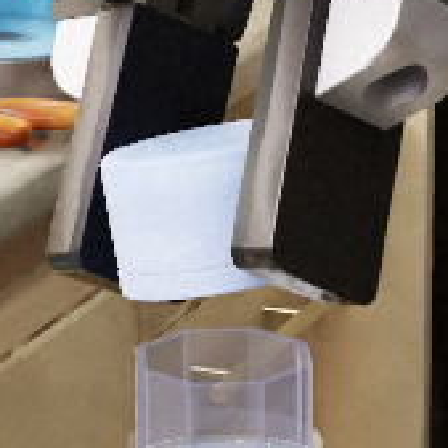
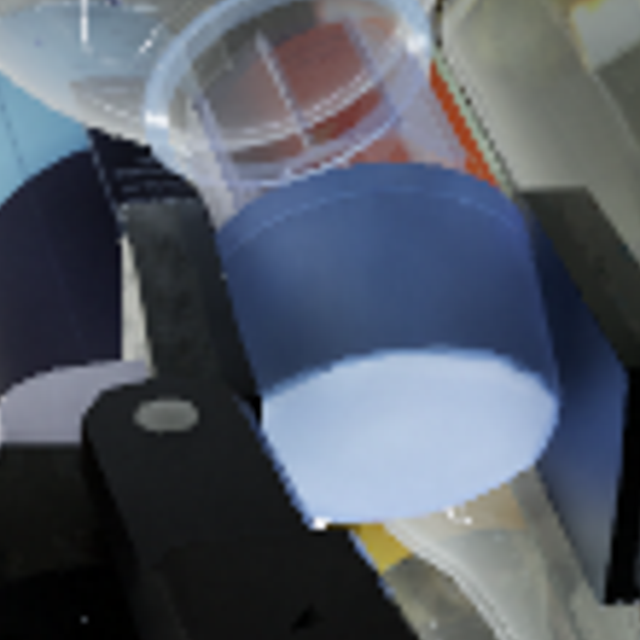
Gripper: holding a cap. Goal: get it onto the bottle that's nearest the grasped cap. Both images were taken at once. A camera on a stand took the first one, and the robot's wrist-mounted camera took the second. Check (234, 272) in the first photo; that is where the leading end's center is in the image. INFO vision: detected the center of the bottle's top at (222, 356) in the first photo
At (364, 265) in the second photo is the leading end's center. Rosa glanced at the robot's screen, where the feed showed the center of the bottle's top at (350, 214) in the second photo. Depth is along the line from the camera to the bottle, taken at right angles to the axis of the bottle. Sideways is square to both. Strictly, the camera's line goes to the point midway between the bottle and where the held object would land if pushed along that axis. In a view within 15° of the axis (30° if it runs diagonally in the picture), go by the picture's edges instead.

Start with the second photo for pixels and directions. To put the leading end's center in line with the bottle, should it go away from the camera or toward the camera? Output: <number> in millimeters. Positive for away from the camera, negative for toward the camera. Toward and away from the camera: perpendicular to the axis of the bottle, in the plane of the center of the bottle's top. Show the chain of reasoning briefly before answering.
The second photo: leading end at (364, 265), bottle at (350, 214)
The first photo: leading end at (234, 272), bottle at (222, 356)
Let g be the gap along the axis, d the offset away from the second photo's camera, and s the offset to the right in the second photo
s ≈ -0.8 mm
In the second photo it looks 4.7 mm out along the axis: 0.83 g + 0.56 d = 4.7
In the first photo it looks 11.1 mm out along the axis: 0.94 g - 0.3 d - 0.13 s = 11.1
Solving: g = 9.8 mm, d = -6.1 mm
=> +6.1
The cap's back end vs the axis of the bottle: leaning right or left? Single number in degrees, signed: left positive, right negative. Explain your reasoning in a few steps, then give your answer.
Leading end at (364, 265)
10 mm back along its center line: (379, 359)
If it were straight, that would be at (403, 354)
The difference has a component of 24.8 px left
At about 11.57 px/mm, that's 24.8 / 11.57 = 2.1 mm
Its back end leans asin(2.1 / 10) = 12° that way, so its leading end points right
=> +12
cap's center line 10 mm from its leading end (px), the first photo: (220, 200)
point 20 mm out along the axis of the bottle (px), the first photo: (221, 211)
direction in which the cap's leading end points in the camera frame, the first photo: [0.17, 0.97, 0.15]
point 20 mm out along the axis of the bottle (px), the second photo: (426, 382)
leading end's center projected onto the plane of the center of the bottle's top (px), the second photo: (327, 185)
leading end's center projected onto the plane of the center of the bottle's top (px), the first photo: (234, 341)
